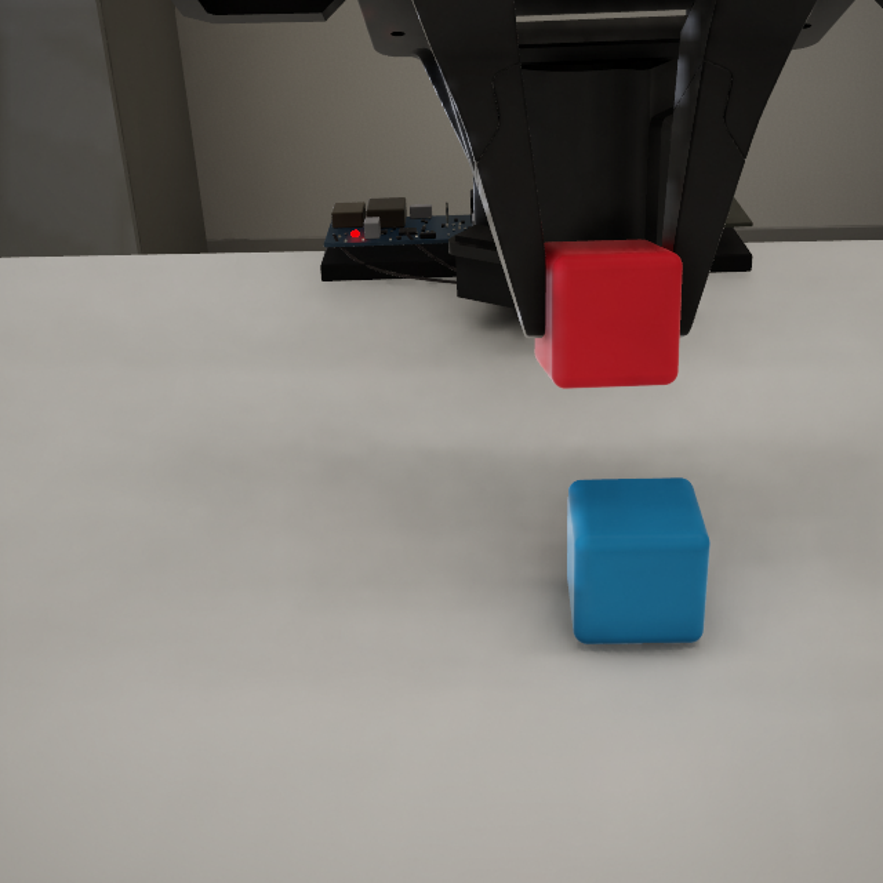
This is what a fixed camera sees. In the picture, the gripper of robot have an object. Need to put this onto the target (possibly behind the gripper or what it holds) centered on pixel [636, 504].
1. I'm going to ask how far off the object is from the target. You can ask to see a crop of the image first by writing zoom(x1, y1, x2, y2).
zoom(380, 230, 810, 660)
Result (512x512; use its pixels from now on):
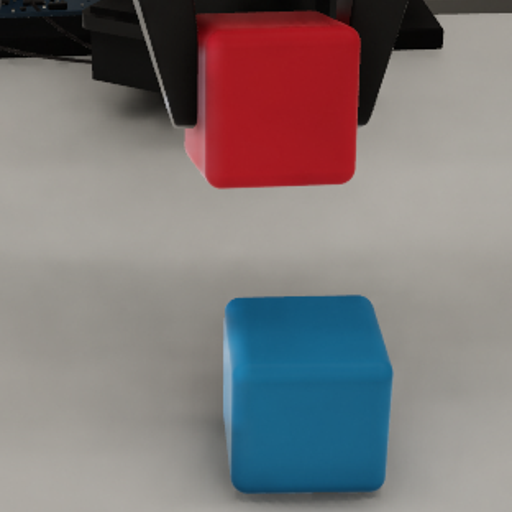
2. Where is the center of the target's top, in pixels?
[305, 327]
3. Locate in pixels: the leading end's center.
[266, 172]
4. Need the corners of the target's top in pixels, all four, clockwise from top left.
[226, 293], [369, 290], [392, 365], [236, 368]
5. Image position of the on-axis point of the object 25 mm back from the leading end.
[269, 25]
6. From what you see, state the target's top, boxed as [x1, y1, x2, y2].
[226, 290, 392, 368]
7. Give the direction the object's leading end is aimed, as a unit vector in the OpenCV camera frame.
[0.02, 0.96, 0.28]
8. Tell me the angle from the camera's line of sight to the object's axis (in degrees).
77°
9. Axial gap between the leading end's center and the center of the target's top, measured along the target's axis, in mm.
22.9 mm
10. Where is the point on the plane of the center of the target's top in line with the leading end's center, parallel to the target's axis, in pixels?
[263, 289]
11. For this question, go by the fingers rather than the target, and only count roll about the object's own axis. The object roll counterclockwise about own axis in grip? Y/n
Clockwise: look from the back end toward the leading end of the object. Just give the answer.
yes
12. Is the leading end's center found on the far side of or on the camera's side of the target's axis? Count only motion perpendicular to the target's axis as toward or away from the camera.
far side
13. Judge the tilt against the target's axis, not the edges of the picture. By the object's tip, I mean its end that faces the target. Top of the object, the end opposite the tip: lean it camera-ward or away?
Camera-ward
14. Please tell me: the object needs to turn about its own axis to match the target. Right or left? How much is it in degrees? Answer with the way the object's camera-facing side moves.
left, 7°
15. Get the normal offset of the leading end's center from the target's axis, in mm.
15.0 mm
